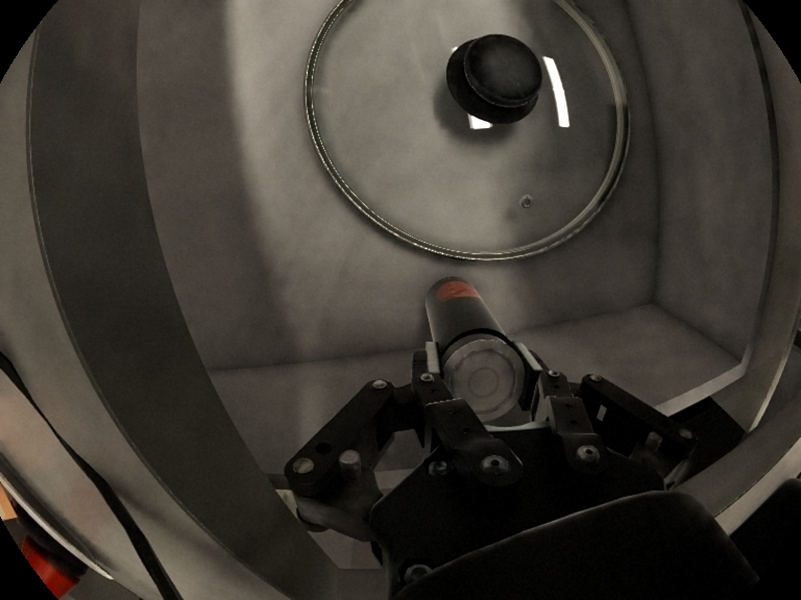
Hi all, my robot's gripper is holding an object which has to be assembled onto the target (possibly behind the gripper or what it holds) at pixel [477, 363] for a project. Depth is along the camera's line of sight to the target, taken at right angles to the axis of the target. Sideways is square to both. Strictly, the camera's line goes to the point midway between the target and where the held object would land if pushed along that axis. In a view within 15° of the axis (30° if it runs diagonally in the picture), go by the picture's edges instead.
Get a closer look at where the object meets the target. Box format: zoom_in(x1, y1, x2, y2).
zoom_in(390, 260, 550, 420)
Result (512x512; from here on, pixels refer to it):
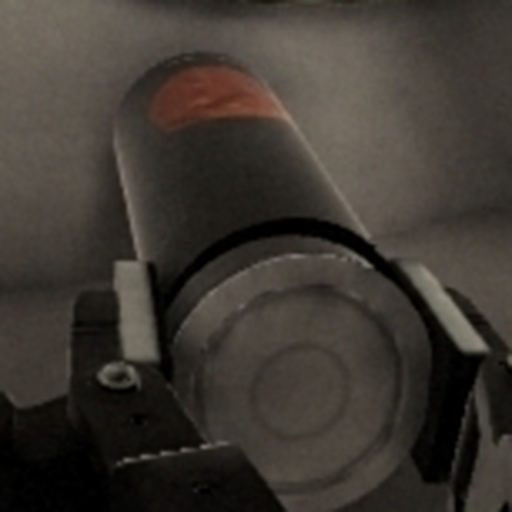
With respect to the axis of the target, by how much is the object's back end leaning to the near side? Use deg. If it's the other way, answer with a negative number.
15
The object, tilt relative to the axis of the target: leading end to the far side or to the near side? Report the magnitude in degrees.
Far side, 15°
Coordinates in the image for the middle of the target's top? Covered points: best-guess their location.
(280, 329)
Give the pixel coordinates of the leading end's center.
(282, 364)
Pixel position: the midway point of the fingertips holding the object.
(261, 308)
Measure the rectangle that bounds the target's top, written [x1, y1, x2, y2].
[155, 217, 399, 428]
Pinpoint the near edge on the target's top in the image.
(239, 228)
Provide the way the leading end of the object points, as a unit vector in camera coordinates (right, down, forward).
[0.03, -0.09, 1.00]
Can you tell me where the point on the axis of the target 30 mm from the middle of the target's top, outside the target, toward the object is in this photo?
(327, 447)
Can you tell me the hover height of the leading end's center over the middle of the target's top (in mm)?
8.6 mm
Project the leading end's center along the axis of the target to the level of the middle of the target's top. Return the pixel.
(271, 334)
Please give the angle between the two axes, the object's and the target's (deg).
16°
